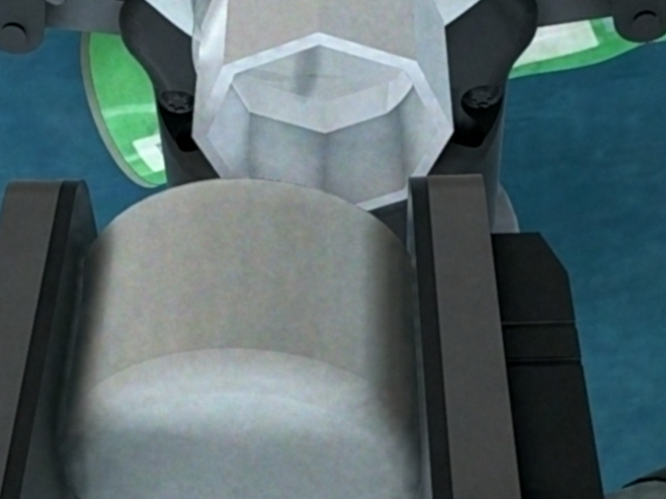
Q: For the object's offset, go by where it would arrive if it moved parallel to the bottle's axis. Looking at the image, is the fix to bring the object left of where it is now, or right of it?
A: The fix is to bring it right.
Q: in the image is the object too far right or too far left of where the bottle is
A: too far left
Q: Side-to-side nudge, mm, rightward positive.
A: 6.6 mm
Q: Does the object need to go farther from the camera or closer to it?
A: Closer to the camera, by 4.1 mm.
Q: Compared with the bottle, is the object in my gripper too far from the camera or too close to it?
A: It's too far from the camera.
